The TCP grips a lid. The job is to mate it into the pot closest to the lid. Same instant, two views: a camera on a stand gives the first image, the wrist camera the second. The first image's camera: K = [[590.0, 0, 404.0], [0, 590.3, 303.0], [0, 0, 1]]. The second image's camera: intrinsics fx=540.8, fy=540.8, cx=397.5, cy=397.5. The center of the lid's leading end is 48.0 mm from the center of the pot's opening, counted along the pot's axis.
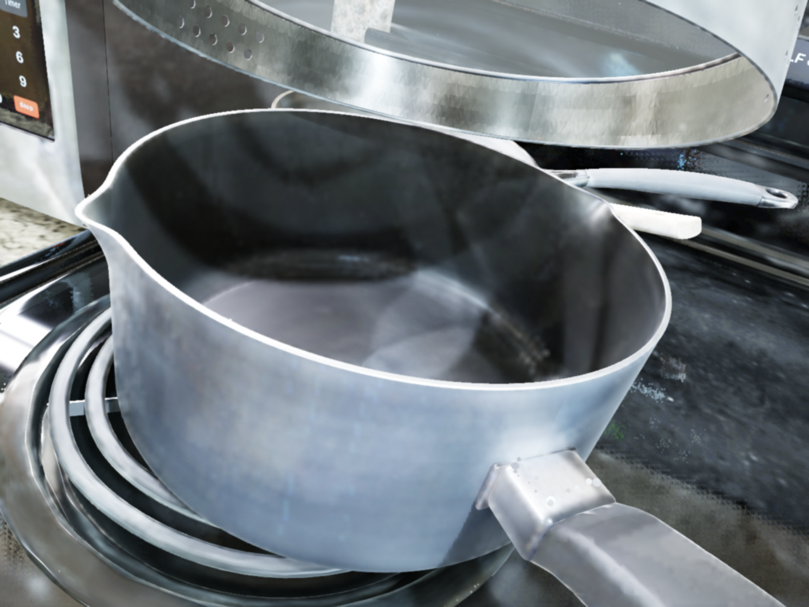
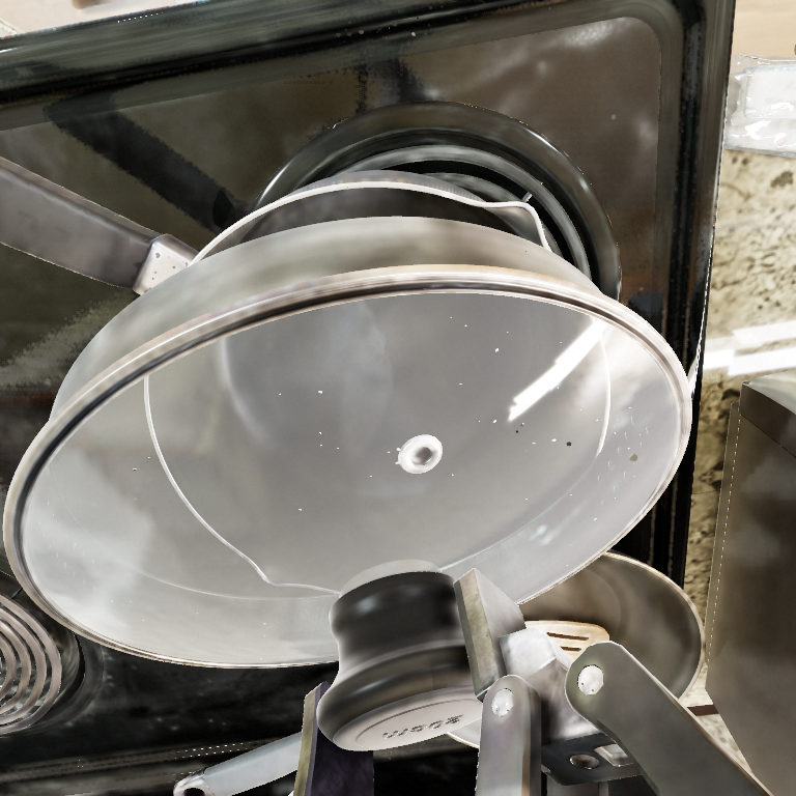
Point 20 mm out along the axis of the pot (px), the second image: [379, 447]
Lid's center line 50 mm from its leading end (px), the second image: [395, 603]
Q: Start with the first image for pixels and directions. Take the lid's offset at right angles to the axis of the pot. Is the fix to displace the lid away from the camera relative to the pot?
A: Yes
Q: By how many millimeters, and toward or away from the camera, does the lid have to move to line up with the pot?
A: 8.9 mm away from the camera.
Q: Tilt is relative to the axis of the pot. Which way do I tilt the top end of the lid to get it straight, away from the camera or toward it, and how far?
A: Toward the camera, 24 degrees
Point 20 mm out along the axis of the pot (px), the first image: [413, 156]
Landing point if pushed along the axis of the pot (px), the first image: [400, 215]
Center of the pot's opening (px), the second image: [379, 424]
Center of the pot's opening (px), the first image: [401, 206]
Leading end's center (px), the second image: [366, 469]
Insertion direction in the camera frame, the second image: [-0.02, -0.43, 0.90]
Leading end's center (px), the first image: [430, 82]
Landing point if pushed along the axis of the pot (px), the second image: [370, 409]
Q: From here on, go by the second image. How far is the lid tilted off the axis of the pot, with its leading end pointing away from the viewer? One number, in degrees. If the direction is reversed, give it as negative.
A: -21
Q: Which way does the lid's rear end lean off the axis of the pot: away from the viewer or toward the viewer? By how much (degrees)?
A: Away, 21°
